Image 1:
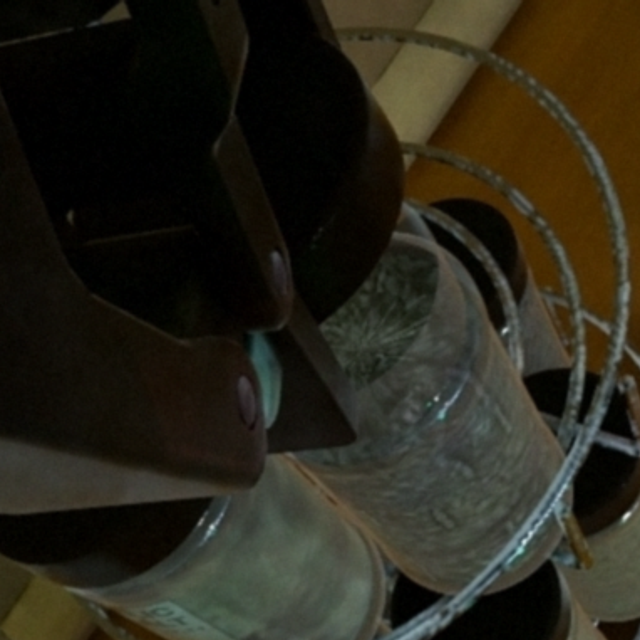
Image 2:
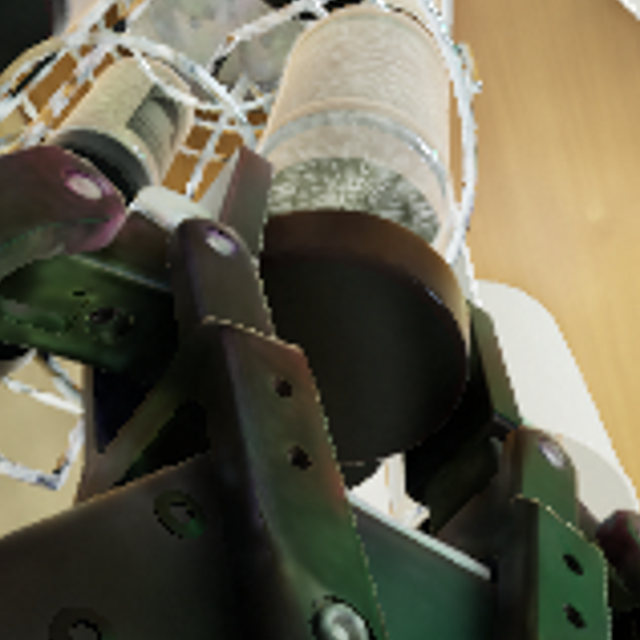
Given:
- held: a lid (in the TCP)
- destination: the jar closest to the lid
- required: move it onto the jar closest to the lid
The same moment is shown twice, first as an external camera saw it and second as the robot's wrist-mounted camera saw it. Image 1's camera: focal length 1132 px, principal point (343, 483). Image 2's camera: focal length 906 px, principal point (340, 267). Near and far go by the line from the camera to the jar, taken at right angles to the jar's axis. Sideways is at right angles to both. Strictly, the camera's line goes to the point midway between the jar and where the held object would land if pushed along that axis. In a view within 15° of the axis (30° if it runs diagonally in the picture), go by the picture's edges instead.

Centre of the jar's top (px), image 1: (352, 340)
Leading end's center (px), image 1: (256, 218)
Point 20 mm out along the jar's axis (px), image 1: (303, 275)
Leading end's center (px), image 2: (335, 319)
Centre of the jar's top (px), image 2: (345, 214)
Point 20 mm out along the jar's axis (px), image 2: (337, 266)
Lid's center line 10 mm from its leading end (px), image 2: (329, 357)
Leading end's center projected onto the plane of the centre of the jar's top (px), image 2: (350, 216)
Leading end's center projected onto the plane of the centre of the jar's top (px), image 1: (353, 345)

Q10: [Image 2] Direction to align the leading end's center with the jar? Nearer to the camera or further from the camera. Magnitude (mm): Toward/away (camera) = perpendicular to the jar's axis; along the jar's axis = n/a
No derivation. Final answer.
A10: Nearer, 0.2 mm

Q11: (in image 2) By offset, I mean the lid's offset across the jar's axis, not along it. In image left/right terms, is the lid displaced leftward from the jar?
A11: No

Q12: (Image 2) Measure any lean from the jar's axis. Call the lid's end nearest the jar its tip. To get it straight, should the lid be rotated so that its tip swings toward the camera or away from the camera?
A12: Away from the camera

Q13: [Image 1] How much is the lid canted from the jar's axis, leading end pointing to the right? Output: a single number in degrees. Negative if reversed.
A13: +3
